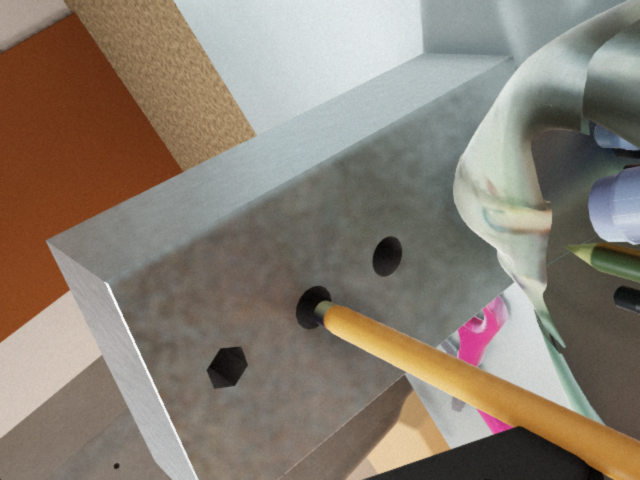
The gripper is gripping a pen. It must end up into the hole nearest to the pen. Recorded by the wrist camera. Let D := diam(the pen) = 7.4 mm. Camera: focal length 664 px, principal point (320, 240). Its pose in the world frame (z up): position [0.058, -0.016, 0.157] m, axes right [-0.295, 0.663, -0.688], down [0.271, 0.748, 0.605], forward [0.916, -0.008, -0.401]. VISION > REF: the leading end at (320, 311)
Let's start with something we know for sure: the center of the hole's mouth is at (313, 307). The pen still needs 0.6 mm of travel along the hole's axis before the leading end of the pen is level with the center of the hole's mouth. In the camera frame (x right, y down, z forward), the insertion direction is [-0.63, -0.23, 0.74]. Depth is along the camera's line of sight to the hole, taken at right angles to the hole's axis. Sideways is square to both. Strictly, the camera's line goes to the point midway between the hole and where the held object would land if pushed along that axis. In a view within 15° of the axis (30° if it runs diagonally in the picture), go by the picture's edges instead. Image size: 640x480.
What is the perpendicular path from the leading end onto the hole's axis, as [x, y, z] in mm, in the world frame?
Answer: [-1.2, -1.6, 1.0]
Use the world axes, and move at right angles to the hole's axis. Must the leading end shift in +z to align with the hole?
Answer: yes
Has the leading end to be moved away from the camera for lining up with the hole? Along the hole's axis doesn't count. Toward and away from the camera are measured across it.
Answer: no
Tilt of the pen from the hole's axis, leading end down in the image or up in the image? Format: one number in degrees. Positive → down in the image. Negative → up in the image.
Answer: 0
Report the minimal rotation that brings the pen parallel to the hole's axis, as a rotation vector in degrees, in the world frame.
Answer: [-1, -1, -3]
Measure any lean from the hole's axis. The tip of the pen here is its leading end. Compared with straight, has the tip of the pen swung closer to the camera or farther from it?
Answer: farther
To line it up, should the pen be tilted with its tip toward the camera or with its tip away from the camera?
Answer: Tilt it 4° with its tip toward the camera.
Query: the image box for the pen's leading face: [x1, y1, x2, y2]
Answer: [310, 299, 330, 323]
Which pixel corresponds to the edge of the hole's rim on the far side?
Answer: (328, 314)
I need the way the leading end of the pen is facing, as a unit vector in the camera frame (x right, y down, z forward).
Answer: [-0.59, -0.21, 0.78]
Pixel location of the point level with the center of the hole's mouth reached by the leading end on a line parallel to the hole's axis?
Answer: (319, 310)
